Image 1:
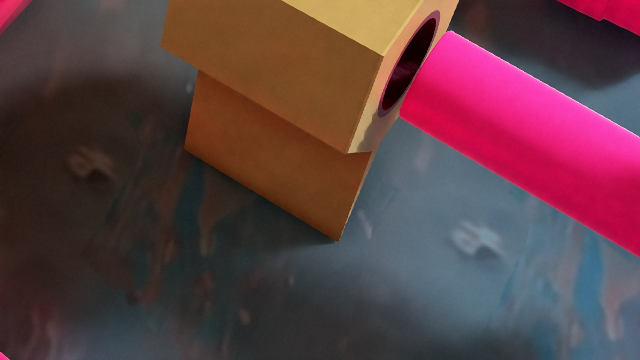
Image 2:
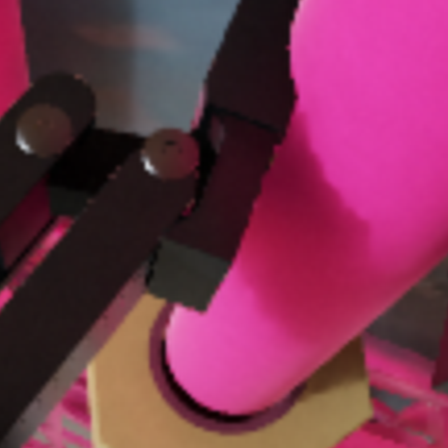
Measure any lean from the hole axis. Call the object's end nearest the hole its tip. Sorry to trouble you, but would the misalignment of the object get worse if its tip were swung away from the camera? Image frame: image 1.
No
